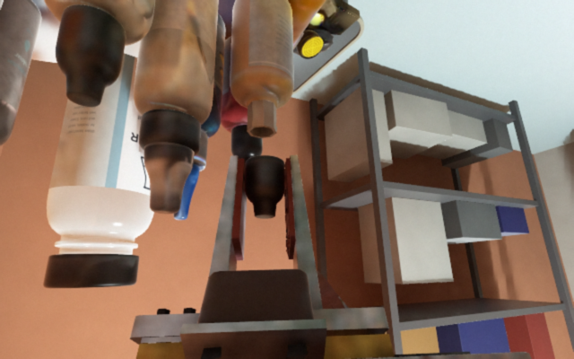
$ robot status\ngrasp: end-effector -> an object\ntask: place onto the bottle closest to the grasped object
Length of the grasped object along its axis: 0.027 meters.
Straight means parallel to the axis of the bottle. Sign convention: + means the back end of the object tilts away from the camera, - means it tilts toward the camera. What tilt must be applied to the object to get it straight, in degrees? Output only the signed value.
+3

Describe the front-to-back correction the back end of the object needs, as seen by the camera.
Leaning away from the camera

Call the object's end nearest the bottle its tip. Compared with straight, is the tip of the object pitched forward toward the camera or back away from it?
The tip is pitched back away from the camera.

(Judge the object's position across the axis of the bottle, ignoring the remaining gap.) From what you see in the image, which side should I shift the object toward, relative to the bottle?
The left

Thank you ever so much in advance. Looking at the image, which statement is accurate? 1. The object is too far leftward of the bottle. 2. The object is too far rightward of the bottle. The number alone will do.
2

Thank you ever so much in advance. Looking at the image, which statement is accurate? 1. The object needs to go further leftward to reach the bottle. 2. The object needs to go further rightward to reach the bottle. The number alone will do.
1
